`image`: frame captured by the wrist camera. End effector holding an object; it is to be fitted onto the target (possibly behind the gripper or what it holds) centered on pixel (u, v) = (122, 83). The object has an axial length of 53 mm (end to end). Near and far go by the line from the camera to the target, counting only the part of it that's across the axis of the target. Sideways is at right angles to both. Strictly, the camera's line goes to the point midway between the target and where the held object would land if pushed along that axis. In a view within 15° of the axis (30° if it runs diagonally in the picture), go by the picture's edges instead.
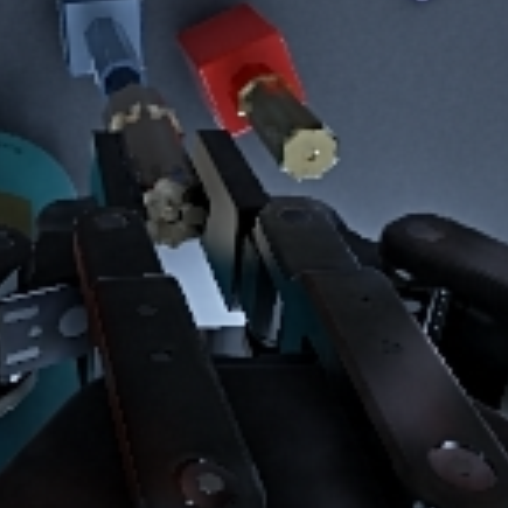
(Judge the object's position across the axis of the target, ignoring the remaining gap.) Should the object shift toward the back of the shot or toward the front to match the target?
Toward the front
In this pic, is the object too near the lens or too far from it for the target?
Too far
